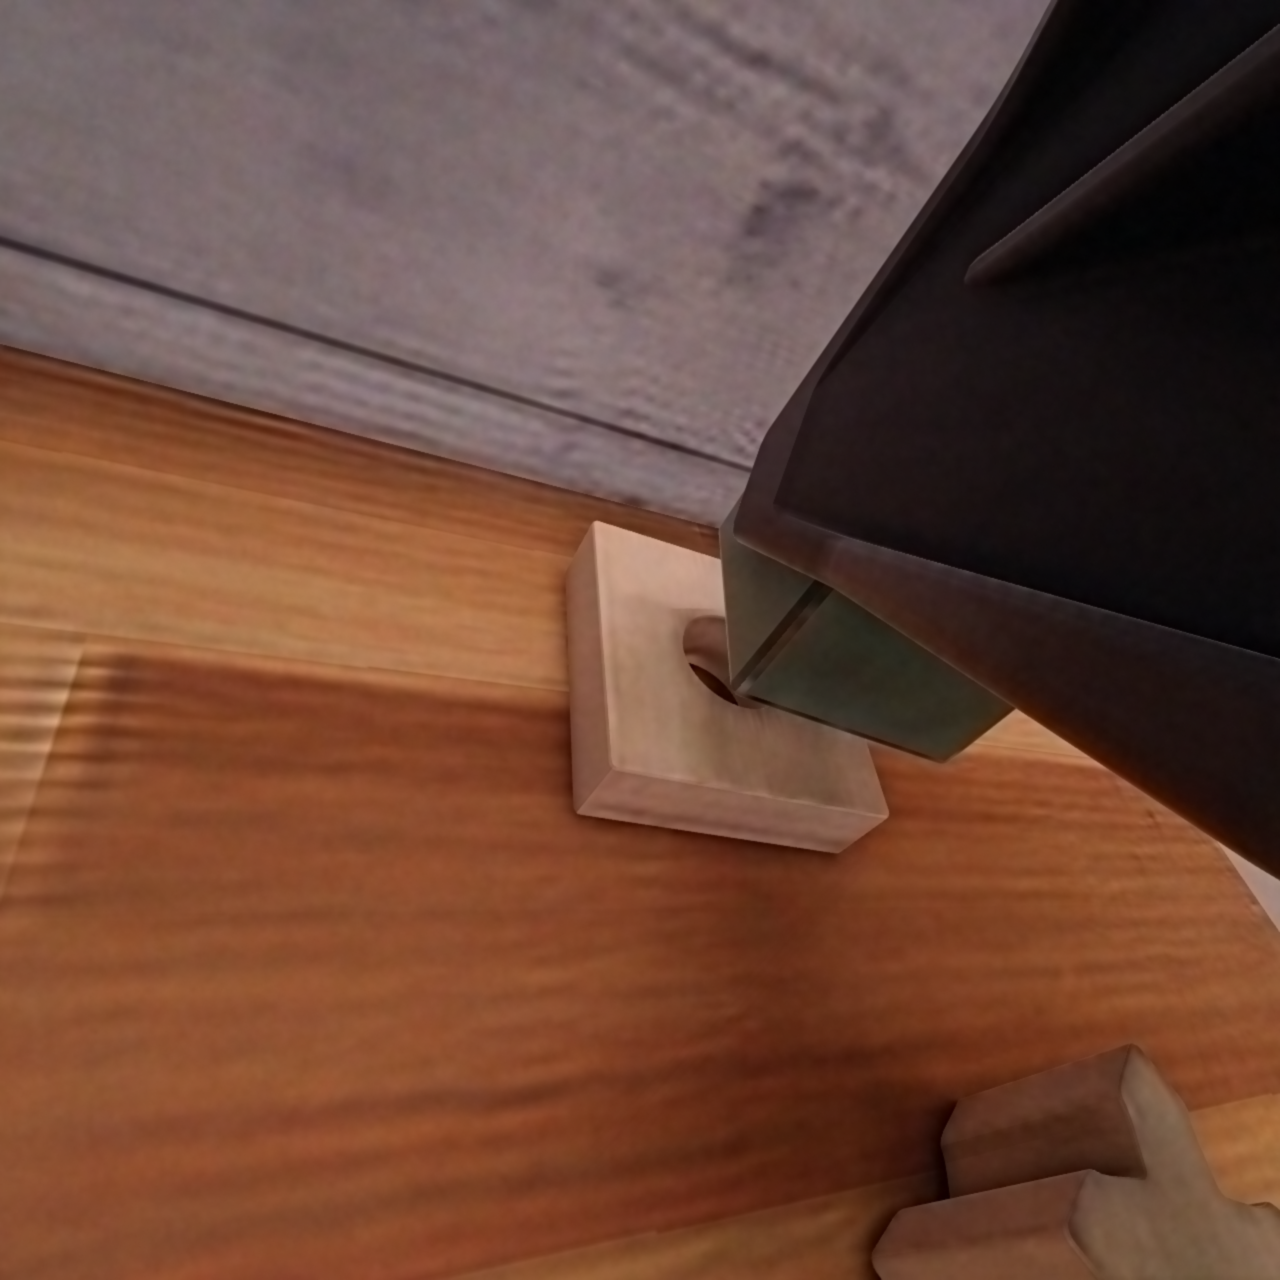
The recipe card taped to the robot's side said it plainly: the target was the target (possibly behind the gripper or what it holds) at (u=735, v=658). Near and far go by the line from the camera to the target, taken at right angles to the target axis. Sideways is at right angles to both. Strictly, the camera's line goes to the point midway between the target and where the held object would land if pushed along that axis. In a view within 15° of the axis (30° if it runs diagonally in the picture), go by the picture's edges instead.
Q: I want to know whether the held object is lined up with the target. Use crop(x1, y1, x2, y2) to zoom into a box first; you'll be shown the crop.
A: crop(550, 330, 1210, 990)
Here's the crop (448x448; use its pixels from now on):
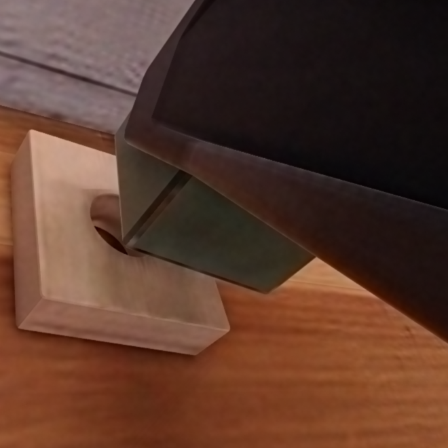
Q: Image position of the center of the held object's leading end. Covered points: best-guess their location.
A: (185, 212)
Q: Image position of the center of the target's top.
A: (126, 223)
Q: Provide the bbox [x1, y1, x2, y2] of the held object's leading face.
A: [111, 135, 268, 299]
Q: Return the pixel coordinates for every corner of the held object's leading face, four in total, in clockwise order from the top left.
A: (111, 135), (233, 185), (268, 299), (119, 249)
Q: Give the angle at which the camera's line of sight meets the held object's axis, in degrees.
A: 57.6°
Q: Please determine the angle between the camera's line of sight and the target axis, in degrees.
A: 52.4°
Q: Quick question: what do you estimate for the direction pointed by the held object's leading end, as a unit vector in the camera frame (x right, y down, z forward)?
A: [-0.43, 0.63, 0.65]
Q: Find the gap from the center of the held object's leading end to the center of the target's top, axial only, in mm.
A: 15.0 mm
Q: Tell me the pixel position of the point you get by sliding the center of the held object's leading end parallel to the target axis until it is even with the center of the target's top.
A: (141, 258)
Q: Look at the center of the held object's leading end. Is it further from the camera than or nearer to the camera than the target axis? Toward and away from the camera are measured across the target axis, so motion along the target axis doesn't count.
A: nearer
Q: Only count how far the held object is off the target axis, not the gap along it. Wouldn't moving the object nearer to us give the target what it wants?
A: No
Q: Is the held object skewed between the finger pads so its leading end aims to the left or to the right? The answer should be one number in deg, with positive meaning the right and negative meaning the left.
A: +0.1
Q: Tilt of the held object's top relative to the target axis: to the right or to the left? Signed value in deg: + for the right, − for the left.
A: -0.9
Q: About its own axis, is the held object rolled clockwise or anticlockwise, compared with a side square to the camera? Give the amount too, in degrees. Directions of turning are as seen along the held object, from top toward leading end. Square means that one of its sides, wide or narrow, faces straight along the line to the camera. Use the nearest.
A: anticlockwise, 35.4°
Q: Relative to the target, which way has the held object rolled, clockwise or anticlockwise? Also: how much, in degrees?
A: clockwise, 7.8°
